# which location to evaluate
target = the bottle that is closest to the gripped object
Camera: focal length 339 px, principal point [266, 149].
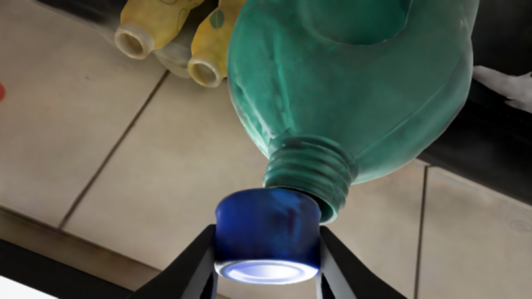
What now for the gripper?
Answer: Swing the gripped object's rear end 17.6 deg left, pivoting on its leading end. Shift the gripped object 9 mm right and 3 mm away from the camera. Then push it straight on.
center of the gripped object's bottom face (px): [268, 211]
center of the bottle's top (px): [298, 206]
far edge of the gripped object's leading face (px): [263, 229]
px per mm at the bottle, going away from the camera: 1.2
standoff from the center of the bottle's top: 7 mm
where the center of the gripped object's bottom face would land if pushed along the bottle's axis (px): [274, 193]
